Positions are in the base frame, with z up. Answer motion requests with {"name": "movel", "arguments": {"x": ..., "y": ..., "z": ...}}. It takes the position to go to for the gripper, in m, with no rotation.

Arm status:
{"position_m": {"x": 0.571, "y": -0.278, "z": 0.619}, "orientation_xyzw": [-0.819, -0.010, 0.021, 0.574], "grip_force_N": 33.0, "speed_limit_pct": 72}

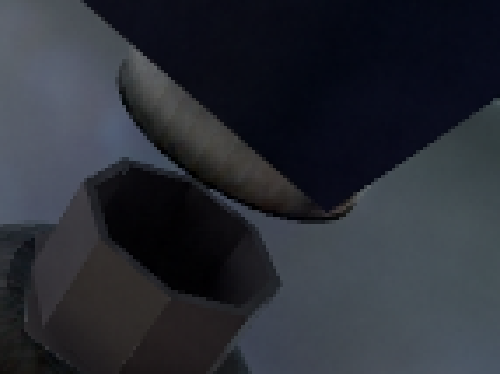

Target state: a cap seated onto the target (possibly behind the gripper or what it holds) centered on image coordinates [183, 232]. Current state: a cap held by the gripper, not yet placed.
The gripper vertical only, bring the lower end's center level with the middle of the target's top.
{"name": "movel", "arguments": {"x": 0.571, "y": -0.278, "z": 0.607}}
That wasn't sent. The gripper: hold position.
{"name": "movel", "arguments": {"x": 0.571, "y": -0.278, "z": 0.619}}
